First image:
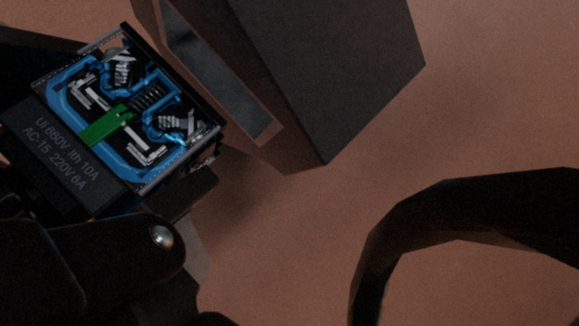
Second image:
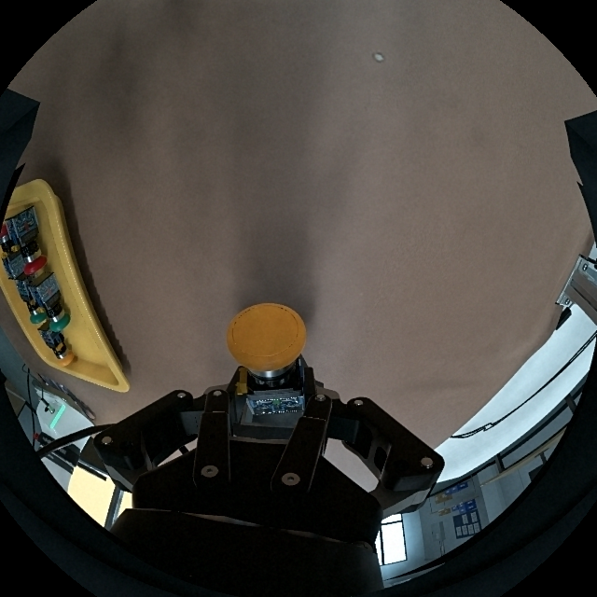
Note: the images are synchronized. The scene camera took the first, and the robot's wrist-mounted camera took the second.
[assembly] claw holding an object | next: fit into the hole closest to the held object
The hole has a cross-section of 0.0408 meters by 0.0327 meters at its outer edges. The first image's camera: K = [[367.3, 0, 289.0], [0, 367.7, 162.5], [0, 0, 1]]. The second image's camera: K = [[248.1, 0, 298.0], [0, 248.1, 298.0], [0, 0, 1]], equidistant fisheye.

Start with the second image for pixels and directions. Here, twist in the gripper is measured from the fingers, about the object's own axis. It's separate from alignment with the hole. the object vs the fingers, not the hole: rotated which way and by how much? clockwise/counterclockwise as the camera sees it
counterclockwise, 7°
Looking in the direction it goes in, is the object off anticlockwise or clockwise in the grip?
anticlockwise
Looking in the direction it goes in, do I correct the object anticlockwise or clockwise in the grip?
clockwise
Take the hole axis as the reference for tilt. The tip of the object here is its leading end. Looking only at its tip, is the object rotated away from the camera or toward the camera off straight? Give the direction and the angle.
Away from the camera, 8°
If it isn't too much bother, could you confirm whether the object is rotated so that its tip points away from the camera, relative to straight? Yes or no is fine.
Yes
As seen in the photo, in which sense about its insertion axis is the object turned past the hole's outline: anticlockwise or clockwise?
anticlockwise
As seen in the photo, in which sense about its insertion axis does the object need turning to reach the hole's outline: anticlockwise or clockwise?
clockwise
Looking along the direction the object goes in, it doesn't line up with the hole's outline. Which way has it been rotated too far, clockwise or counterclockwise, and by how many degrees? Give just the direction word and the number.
counterclockwise 8
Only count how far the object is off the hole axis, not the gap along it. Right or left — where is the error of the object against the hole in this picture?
Right
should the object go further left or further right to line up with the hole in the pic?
further left
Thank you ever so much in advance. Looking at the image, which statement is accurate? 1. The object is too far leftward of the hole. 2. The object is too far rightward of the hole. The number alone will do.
2
